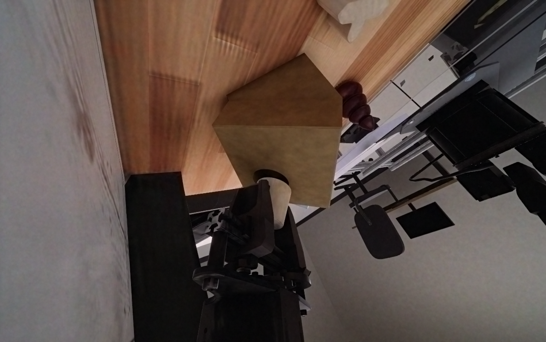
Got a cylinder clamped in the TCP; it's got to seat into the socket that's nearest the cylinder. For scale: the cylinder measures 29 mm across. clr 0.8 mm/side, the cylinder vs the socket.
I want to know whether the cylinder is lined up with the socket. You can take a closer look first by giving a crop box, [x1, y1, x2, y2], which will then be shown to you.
[230, 130, 330, 230]
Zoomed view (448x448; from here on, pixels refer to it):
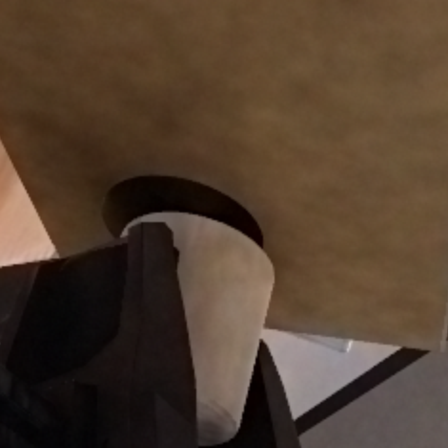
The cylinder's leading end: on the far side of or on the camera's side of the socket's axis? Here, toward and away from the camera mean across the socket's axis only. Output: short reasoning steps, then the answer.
Leading end at (197, 256), socket at (181, 229)
Gap along the axis ≈ 3.5 mm
Pushed straight in, it lands at (202, 241)
Its miss has a component of 5.2 px away from the camera
Scale that way ≈ 2.96 px/mm
Offset = 5.2 / 2.96 = 1.8 mm
=> far side
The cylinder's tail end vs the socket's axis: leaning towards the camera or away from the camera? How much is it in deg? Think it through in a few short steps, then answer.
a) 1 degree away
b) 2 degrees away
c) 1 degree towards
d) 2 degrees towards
Leading end at (197, 256)
10 mm back along its center line: (183, 304)
If it were straight, that would be at (184, 303)
The difference has a component of 0.9 px away from the camera
At about 2.72 px/mm, that's 0.9 / 2.72 = 0.3 mm
Its tail end leans asin(0.3 / 10) = 2° that way, so its leading end points towards the camera
=> b
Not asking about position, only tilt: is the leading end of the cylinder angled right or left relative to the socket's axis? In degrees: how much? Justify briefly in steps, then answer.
Leading end at (197, 256)
10 mm back along its center line: (183, 304)
If it were straight, that would be at (184, 303)
The difference has a component of 1.2 px left
At about 5.69 px/mm, that's 1.2 / 5.69 = 0.2 mm
Its tail end leans asin(0.2 / 10) = 1° that way, so its leading end points right
=> right, 1 degree
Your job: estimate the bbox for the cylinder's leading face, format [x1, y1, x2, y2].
[122, 209, 275, 298]
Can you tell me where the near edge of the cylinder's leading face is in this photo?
(210, 215)
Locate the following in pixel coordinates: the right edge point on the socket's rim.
(261, 253)
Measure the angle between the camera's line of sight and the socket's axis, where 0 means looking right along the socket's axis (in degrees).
57 degrees
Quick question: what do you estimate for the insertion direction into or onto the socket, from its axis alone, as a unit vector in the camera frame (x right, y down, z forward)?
[0.24, -0.77, 0.59]
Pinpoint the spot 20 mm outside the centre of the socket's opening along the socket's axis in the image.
(152, 324)
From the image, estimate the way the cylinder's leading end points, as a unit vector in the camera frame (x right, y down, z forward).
[0.26, -0.78, 0.57]
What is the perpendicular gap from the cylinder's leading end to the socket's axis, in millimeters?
4.7 mm
